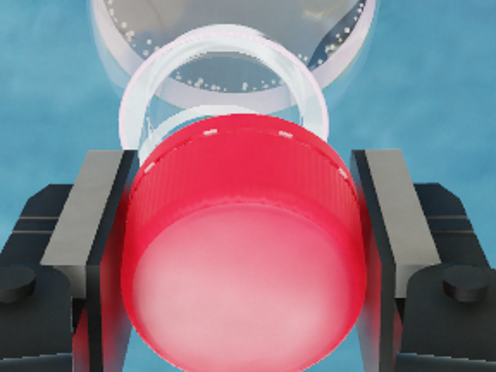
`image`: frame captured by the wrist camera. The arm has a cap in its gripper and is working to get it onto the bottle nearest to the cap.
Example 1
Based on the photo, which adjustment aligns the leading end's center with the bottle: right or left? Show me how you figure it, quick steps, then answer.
Leading end at (243, 211), bottle at (219, 181)
Gap along the axis ≈ 11.2 mm
Pushed straight on, it lands at (245, 169)
Its miss has a component of 24.5 px right
Scale that way ≈ 6.97 px/mm
Offset = 24.5 / 6.97 = 3.5 mm
Answer: Left
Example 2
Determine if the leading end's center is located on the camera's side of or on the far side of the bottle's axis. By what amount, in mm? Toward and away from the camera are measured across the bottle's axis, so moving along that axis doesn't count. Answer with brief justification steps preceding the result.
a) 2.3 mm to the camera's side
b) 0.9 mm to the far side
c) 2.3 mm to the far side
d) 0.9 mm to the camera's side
Leading end at (243, 211), bottle at (219, 181)
Gap along the axis ≈ 11.2 mm
Pushed straight on, it lands at (245, 169)
Its miss has a component of 14.2 px towards the camera
Scale that way ≈ 6.14 px/mm
Offset = 14.2 / 6.14 = 2.3 mm
Answer: a
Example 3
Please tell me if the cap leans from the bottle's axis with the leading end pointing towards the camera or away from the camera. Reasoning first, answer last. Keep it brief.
If it were straight, the cap would be seen about 32° from end-on
It's seen about 36° from end-on
Its back end leans 36 - 32 = 4° away from the camera, so its leading end points towards the camera
Answer: Towards
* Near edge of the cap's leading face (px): (249, 112)
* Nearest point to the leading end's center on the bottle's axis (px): (216, 224)
